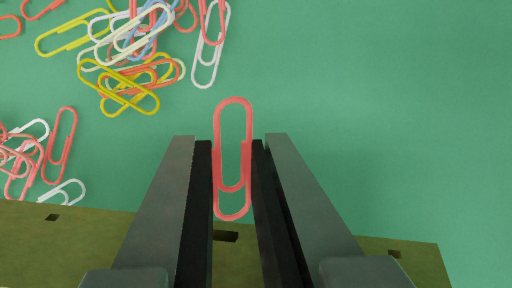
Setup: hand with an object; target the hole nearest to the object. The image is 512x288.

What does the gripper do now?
Tilt the object's tail end 5 degrees to the far side, pivoting on its leading end. Roll it 29 degrees clockwise, as seen from its tail end. Shift the object 4.0 mm left and 3.0 mm to the far side. Then guide it straight in.

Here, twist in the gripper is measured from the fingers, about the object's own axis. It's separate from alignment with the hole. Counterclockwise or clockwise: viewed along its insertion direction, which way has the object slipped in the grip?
It has slipped counterclockwise in the grip.

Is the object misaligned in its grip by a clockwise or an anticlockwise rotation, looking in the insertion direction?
Anticlockwise

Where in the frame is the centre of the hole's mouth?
(214, 234)

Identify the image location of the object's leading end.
(232, 219)

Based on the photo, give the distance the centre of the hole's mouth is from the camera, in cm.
9.5 cm

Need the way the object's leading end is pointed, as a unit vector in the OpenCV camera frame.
[-0.02, 0.85, 0.52]

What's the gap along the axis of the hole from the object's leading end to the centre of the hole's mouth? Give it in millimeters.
5.9 mm

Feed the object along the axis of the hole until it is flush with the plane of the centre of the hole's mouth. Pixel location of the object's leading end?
(233, 242)

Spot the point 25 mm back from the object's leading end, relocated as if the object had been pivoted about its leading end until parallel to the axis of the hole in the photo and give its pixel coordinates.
(230, 105)
